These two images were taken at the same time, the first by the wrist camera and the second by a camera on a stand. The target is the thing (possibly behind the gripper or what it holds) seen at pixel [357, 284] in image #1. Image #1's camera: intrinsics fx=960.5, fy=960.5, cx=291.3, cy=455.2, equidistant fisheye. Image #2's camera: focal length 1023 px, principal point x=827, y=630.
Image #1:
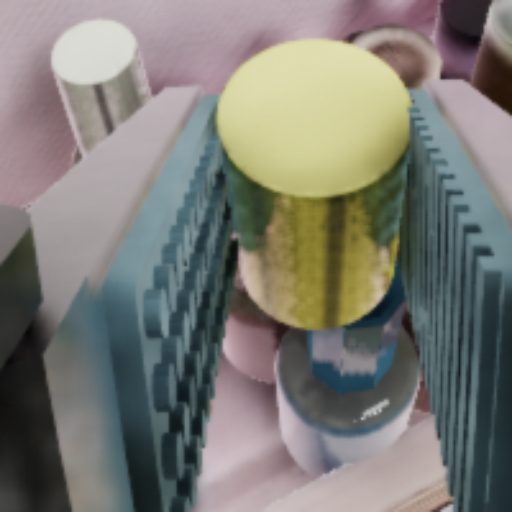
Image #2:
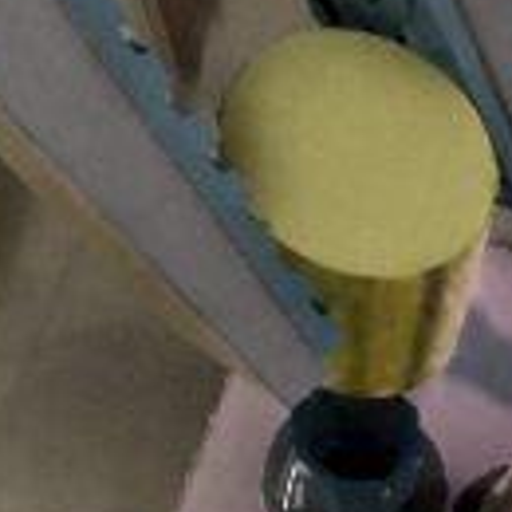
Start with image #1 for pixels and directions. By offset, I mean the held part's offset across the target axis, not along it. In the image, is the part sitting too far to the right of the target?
No
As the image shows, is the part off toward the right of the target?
No
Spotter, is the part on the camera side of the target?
Yes
